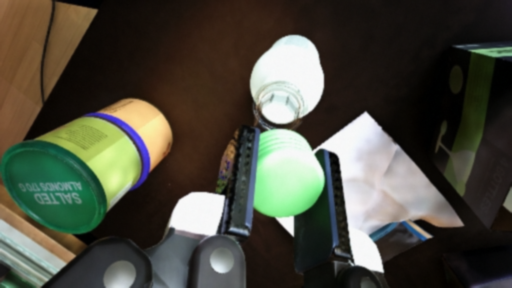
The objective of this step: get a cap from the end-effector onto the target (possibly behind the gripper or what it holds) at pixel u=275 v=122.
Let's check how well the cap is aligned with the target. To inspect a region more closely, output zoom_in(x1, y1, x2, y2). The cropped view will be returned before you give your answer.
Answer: zoom_in(200, 70, 340, 210)
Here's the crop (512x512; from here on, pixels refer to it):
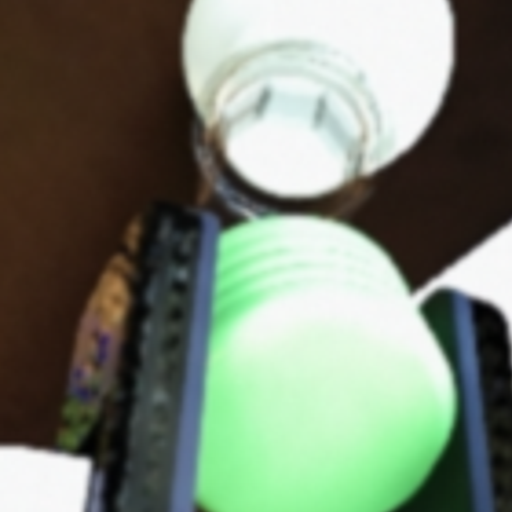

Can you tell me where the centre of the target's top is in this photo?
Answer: (275, 190)

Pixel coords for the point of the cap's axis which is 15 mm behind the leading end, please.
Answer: (307, 414)

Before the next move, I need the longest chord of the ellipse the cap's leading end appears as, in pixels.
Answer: 256 px

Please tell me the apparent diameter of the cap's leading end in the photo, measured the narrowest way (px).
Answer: 218 px

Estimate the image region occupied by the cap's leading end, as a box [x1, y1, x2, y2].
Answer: [152, 209, 406, 432]

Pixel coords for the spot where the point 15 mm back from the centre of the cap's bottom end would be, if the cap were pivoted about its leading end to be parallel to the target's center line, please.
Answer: (262, 411)

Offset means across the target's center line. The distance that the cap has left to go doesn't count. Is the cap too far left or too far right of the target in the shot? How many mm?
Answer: Right, 4 mm

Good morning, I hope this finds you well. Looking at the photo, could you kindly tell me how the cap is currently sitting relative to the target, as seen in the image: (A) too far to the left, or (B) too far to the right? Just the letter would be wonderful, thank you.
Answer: B

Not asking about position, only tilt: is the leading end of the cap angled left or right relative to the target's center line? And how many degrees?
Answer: Left, 15°

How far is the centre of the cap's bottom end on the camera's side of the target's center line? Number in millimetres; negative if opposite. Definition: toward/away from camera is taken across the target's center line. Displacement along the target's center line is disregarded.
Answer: -3

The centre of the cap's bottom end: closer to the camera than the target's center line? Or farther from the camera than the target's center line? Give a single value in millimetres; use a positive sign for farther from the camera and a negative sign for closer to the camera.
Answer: 3

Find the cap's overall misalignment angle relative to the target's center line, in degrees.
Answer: 15°
